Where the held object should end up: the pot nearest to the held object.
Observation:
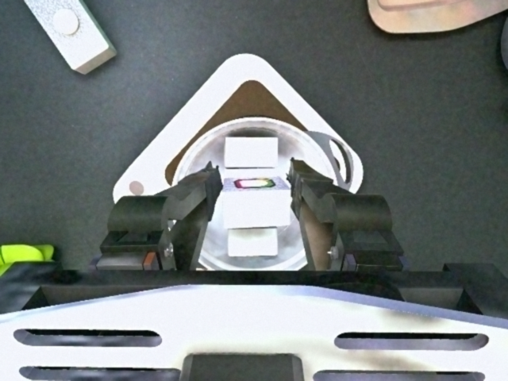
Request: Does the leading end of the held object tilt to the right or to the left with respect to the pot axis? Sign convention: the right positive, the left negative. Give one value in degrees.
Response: -1.3
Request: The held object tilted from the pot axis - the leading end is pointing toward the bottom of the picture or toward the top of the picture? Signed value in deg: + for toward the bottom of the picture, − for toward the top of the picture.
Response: -5.1
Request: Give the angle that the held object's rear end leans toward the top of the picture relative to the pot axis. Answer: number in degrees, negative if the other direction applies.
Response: -5.1
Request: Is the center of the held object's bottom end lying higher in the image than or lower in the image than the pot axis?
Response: higher
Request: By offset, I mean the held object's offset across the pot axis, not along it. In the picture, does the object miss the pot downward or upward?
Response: It misses upward in the picture.
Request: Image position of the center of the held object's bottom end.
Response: x=252, y=192
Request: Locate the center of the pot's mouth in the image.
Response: x=256, y=203
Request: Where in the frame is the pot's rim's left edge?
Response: x=173, y=204
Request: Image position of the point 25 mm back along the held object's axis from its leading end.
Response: x=256, y=203
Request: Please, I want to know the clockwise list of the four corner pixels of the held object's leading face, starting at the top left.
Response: x=224, y=177, x=279, y=176, x=279, y=206, x=225, y=208
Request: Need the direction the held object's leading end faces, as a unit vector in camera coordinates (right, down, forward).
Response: [-0.09, -0.24, 0.97]
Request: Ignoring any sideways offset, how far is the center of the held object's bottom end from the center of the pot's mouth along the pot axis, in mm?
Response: Unclear when looking along the axis: probably 0 to 15 mm. A side view would settle it.
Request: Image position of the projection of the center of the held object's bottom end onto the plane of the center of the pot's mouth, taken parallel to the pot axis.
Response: x=252, y=191
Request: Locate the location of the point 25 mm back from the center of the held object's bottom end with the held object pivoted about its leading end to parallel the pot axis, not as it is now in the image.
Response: x=255, y=199
